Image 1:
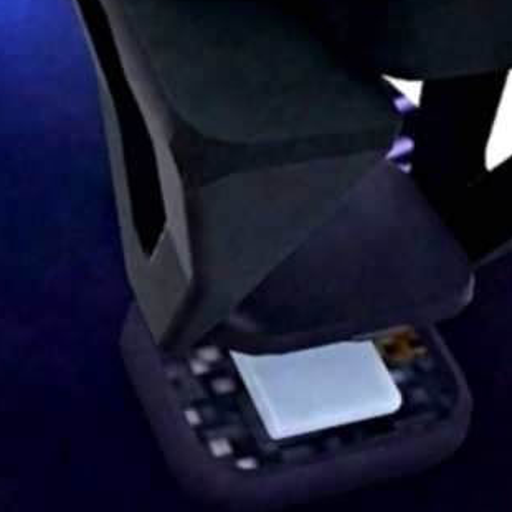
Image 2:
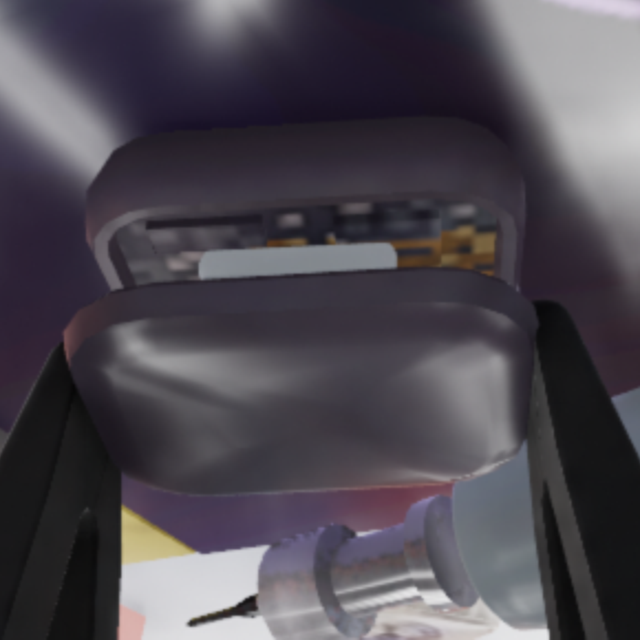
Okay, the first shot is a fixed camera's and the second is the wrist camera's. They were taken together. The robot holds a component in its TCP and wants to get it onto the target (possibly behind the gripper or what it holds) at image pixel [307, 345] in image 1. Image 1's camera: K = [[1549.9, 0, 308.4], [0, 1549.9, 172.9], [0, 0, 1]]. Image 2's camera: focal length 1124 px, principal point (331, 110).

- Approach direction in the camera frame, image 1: [-0.21, 0.71, 0.67]
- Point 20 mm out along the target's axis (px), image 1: (339, 248)
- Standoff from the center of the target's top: 9.8 mm
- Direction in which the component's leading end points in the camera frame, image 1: [-0.18, 0.77, 0.61]
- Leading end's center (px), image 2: (309, 379)
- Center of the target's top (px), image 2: (306, 329)
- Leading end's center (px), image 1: (304, 251)
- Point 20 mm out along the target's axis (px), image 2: (306, 517)
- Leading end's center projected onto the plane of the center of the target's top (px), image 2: (309, 288)

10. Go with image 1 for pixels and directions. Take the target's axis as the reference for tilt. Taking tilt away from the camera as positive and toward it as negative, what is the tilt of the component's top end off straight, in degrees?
+5°

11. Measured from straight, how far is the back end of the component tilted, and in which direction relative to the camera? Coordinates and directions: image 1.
5°, away from the camera

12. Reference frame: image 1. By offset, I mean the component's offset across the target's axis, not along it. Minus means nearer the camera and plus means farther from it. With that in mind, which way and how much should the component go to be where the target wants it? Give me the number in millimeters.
-7.6 mm

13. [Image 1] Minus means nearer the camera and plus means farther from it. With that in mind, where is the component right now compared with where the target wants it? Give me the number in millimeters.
+7.6 mm

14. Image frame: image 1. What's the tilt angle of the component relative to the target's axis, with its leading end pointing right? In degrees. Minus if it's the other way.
3
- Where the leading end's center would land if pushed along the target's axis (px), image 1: (290, 298)
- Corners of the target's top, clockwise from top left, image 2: (194, 276), (398, 267), (402, 374), (228, 381)

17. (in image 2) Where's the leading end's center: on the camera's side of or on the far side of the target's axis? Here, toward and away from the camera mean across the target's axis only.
Camera's side

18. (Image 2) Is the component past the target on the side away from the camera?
No

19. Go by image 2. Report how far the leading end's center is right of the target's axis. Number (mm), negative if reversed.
0.3
